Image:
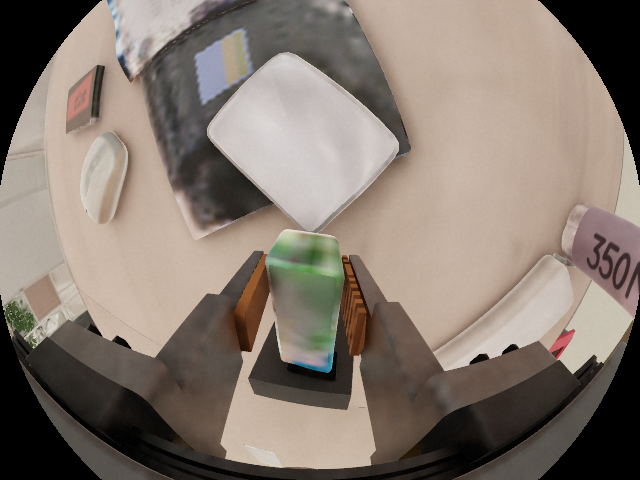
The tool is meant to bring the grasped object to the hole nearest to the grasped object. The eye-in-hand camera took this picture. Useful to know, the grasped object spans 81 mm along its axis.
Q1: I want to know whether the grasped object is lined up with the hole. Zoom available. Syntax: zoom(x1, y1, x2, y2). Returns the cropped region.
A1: zoom(190, 160, 480, 450)
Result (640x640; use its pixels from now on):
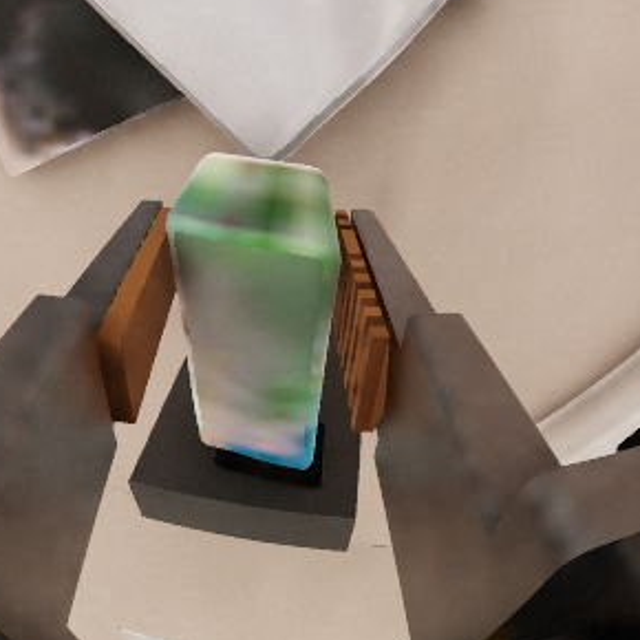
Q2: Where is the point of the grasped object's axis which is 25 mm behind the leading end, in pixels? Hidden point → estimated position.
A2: [260, 380]
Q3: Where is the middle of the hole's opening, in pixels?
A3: [272, 448]
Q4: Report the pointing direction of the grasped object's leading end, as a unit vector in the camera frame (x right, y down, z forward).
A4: [-0.03, 0.83, 0.55]
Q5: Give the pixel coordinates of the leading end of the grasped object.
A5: [261, 427]
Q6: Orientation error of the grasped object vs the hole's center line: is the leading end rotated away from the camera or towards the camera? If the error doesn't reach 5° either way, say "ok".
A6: away
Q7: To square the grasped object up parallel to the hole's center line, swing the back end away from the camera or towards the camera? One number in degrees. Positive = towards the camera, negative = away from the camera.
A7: -11
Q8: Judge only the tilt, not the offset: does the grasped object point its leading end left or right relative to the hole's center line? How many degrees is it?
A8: 0°
